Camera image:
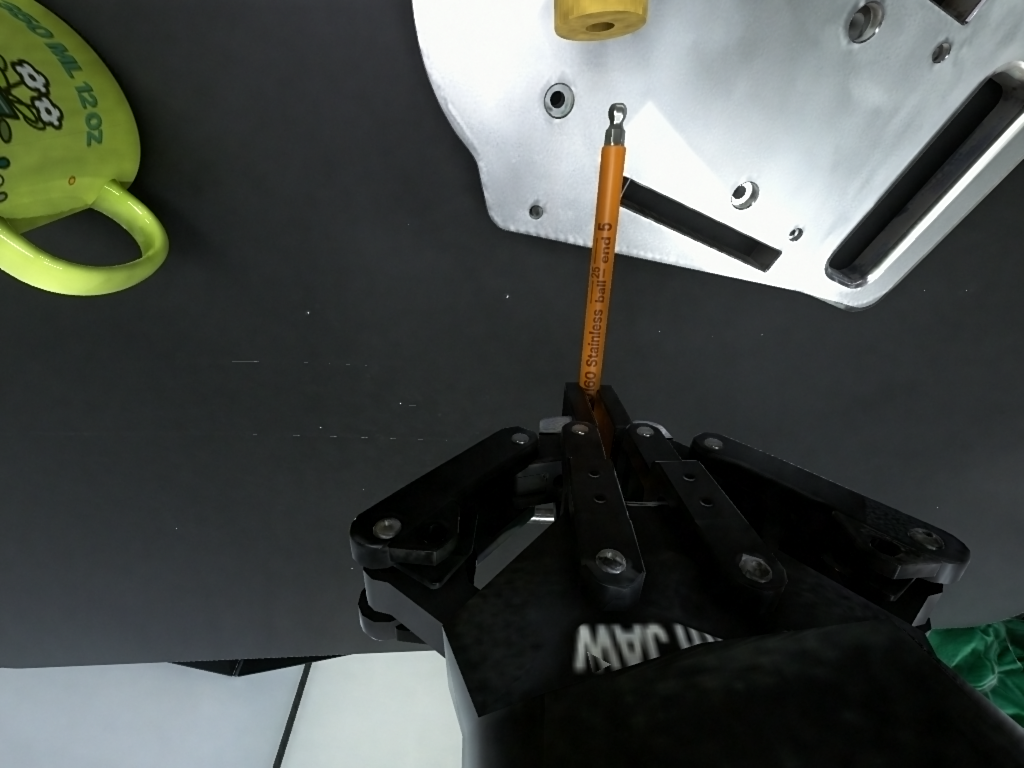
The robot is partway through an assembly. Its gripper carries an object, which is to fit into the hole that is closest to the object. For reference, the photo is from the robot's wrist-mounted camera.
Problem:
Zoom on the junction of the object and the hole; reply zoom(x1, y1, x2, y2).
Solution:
zoom(480, 0, 770, 290)
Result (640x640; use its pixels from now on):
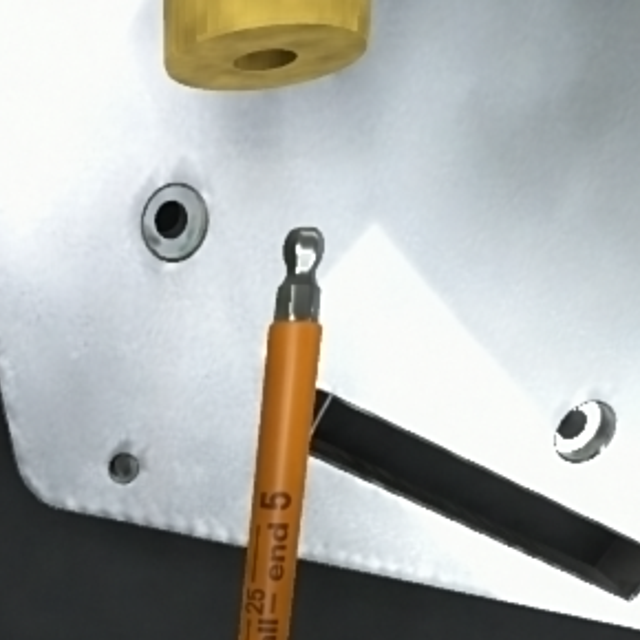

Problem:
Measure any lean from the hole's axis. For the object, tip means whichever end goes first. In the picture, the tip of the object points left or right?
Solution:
right

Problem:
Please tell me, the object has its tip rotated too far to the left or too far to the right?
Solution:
Too far to the right.

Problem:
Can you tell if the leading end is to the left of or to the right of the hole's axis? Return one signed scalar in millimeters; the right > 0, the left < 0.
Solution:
+6

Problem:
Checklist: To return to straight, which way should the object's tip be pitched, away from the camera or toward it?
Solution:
The tip should be pitched 2.7° toward the camera.

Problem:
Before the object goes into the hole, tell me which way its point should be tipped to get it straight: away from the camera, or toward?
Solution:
Toward

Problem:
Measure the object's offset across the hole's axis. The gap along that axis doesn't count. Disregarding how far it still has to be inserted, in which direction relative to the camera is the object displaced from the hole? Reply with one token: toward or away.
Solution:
toward

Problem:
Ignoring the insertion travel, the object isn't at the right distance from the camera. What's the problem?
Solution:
It's too close to the camera.
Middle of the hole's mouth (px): [264, 60]
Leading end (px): [305, 229]
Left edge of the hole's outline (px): [232, 64]
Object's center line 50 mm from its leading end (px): [268, 595]
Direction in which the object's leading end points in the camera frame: [0.03, -0.93, -0.37]
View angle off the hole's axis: 75.4°
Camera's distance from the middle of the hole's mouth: 17.6 cm
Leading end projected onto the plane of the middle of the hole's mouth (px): [313, 38]
